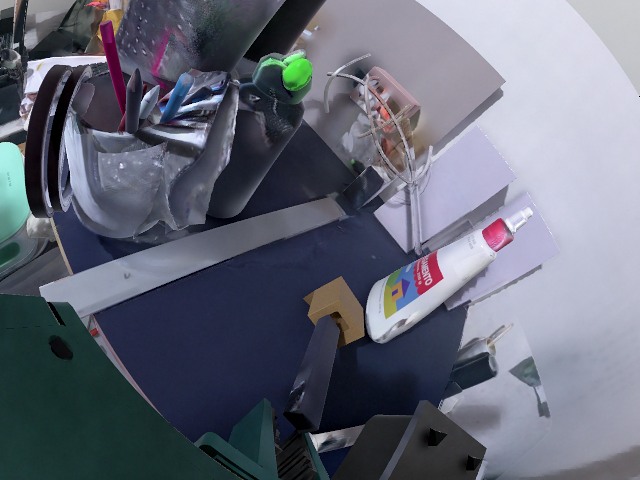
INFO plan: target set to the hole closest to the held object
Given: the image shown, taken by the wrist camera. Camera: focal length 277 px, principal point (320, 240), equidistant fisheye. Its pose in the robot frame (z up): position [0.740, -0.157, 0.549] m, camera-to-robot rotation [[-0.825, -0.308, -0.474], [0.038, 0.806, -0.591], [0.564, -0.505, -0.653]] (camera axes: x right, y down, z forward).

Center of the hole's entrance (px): (336, 323)
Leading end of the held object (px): (329, 324)
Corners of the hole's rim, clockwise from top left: (323, 317), (337, 310), (350, 328), (336, 335)
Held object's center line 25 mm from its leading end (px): (323, 343)
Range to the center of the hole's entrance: 21.0 cm
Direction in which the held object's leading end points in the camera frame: [0.17, -0.22, 0.96]
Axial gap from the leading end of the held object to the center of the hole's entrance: 9.7 mm
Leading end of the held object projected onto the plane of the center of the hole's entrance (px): (330, 317)

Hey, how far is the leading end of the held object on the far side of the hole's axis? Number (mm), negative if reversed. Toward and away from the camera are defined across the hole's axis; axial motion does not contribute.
-4.3

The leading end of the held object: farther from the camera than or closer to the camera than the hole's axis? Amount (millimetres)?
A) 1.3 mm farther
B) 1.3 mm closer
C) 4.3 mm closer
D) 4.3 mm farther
C

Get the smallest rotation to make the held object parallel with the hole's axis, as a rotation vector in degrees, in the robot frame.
[-1, -2, 4]

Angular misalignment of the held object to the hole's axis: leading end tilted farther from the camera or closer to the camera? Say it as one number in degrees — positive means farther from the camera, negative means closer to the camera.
3

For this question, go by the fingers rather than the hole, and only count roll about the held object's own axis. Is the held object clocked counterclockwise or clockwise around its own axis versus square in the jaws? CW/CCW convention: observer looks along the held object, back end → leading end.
Clockwise

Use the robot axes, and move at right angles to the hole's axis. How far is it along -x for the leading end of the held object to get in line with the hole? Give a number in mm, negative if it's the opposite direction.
5.9

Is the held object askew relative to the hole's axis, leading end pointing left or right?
Right

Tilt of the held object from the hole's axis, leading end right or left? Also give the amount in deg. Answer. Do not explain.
3° right

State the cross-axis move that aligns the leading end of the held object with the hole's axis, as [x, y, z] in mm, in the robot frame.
[-5.9, 3.5, -0.1]

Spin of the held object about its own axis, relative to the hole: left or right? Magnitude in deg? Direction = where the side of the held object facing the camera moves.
0°

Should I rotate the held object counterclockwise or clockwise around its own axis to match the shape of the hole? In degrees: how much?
0°
